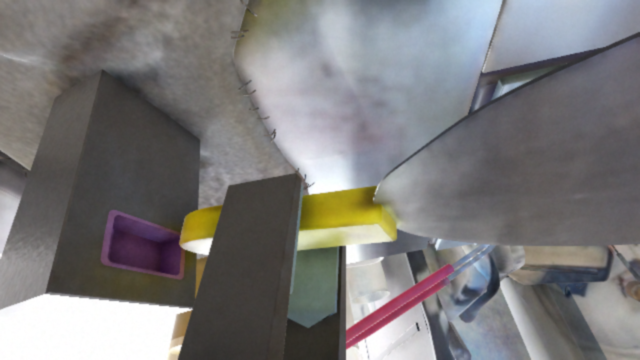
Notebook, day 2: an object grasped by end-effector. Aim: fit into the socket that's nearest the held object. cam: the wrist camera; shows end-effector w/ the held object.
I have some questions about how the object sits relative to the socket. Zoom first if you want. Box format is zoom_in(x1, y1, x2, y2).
zoom_in(90, 20, 430, 360)
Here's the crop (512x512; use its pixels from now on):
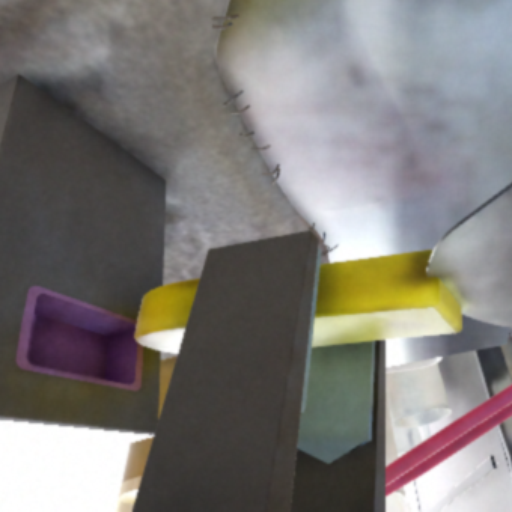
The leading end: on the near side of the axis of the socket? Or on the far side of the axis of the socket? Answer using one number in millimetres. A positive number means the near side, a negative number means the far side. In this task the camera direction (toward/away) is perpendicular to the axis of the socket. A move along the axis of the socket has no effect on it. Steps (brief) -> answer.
Leading end at [152, 327], socket at [89, 341]
Gap along the axis ≈ 1.5 mm
Pushed straight in, it lands at [148, 328]
Its miss has a component of 59.7 px to the far side
Scale that way ≈ 2.61 px/mm
Offset = 59.7 / 2.61 = 22.9 mm
So: -22.9
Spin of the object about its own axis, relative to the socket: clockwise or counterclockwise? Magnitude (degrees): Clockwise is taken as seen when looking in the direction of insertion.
1° clockwise
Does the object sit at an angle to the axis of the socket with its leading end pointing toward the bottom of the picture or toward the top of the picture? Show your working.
Leading end at [152, 327]
50 mm back along its center line: [290, 311]
If it were straight, that would be at [290, 277]
The difference has a component of 31.0 px toward the bottom of the picture
At about 3.58 px/mm, that's 31.0 / 3.58 = 8.7 mm
Its tail end leans asin(8.7 / 50) = 10° that way, so its leading end points toward the top of the picture
So: up
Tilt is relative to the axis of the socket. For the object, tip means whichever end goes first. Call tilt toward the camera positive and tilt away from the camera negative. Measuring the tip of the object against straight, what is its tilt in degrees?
-6°
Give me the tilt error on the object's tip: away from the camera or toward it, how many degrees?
Away from the camera, 6°
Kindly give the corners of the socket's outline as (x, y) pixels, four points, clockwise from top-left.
[37, 290], [138, 325], [135, 386], [24, 363]
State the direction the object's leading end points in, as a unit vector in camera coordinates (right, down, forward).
[-0.91, 0.15, 0.38]
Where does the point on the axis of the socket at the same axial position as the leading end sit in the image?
[93, 340]
